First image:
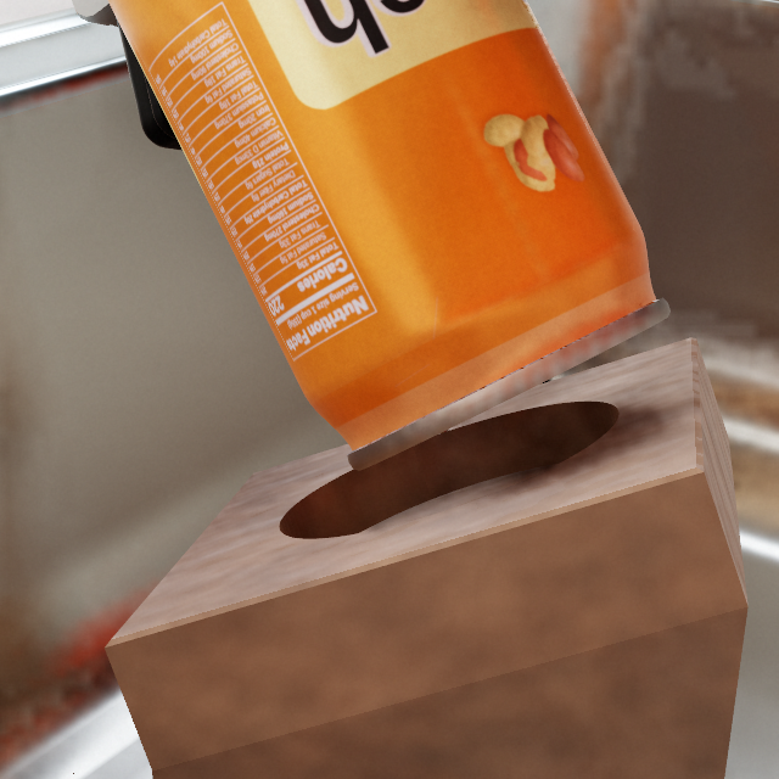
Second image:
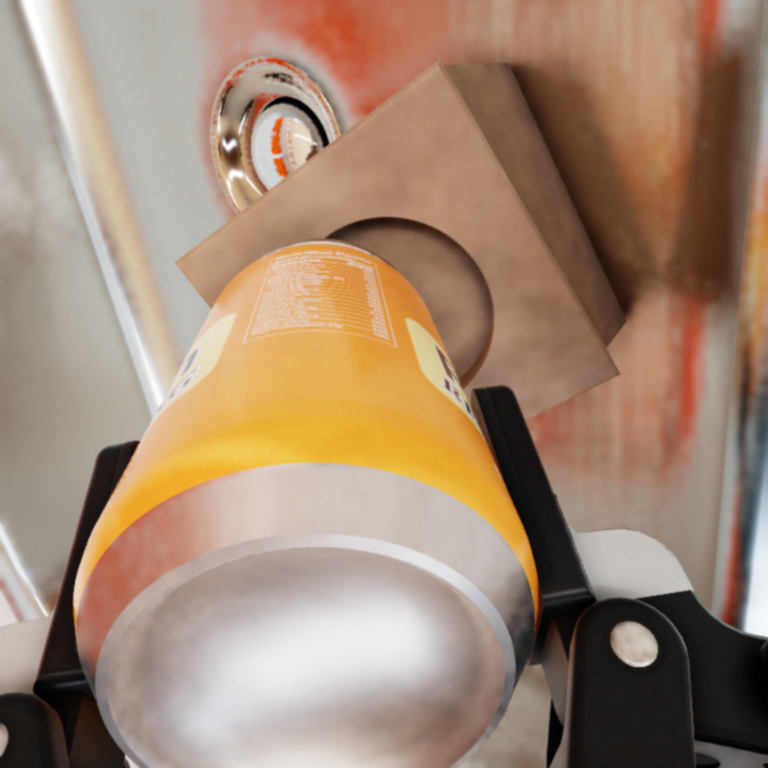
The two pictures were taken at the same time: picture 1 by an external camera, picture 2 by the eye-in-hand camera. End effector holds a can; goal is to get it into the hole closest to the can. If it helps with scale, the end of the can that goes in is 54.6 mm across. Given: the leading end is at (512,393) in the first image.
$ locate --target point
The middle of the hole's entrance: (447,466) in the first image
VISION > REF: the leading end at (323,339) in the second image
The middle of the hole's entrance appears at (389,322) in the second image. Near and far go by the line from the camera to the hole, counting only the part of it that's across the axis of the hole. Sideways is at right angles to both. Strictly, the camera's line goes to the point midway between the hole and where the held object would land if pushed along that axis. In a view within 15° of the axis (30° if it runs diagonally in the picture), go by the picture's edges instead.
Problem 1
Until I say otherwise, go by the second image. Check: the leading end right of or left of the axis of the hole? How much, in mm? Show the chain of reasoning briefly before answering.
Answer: Leading end at (323,339), hole at (389,322)
Gap along the axis ≈ 9.4 mm
Pushed straight in, it lands at (330,327)
Its miss has a component of 49.8 px left
Scale that way ≈ 3.68 px/mm
Offset = 49.8 / 3.68 = 13.5 mm
Answer: 13.5 mm left

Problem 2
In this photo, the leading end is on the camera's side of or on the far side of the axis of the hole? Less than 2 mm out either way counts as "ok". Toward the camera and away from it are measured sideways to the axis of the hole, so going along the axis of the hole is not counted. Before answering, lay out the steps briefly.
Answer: The second image: leading end at (323,339), hole at (389,322)
The first image: leading end at (512,393), hole at (447,466)
Let g be the gap along the axis, d the offset away from the second image's camera, and s the offset to the right in the second image
s ≈ -13.5 mm
In the second image it looks 10.2 mm out along the axis: 0.34 g + 0.93 d + 0.11 s = 10.2
In the first image it looks 7.1 mm out along the axis: 0.98 g + 0.06 d + 0.2 s = 7.1
Solving: g = 9.4 mm, d = 9.1 mm
Answer: far side

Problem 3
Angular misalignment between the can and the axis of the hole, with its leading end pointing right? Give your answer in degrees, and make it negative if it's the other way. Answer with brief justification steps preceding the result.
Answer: Leading end at (323,339)
50 mm back along its center line: (320,440)
If it were straight, that would be at (263,433)
The difference has a component of 53.6 px right
At about 5.4 px/mm, that's 53.6 / 5.4 = 9.9 mm
Its tail end leans asin(9.9 / 50) = 11° that way, so its leading end points left
Answer: -11
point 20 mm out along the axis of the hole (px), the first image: (405,347)
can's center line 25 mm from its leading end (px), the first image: (438,244)
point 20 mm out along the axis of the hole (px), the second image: (378,349)
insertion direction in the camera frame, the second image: [0.13, -0.41, 0.90]
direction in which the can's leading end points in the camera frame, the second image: [-0.08, -0.44, 0.89]
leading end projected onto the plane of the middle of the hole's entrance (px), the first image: (532,451)

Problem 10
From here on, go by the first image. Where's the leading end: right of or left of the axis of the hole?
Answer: right

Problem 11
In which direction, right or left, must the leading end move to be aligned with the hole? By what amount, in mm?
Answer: 13.1 mm left
